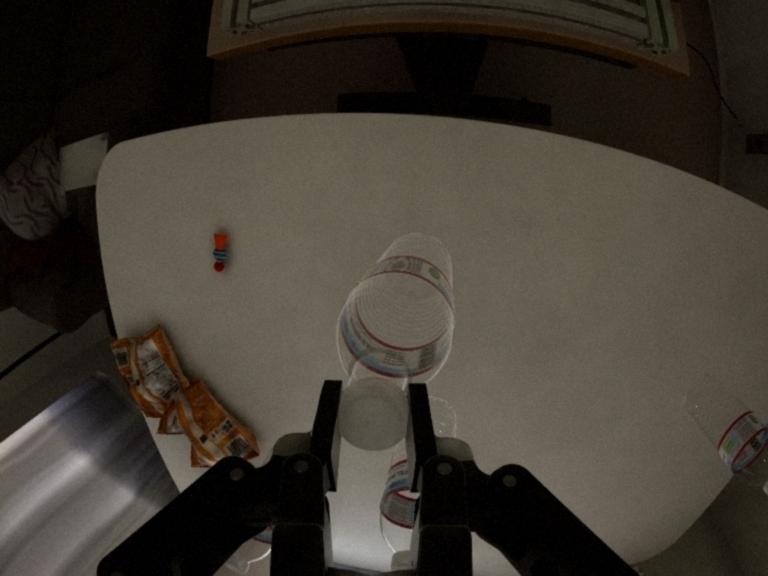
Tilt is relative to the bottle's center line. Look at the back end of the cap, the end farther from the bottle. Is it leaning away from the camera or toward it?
Toward it
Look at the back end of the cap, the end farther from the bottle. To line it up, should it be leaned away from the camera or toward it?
Away
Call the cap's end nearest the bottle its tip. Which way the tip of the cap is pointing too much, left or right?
It points too much to the left.
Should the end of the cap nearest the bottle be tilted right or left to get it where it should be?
right
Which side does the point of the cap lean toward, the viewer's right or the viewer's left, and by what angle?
The viewer's left, 7.2°
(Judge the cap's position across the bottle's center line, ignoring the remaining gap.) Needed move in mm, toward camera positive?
5.8 mm
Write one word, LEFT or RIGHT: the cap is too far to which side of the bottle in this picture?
RIGHT
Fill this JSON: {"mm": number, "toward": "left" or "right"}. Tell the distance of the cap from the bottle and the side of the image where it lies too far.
{"mm": 1.7, "toward": "right"}
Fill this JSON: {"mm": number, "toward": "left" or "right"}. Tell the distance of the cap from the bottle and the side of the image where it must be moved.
{"mm": 1.7, "toward": "left"}
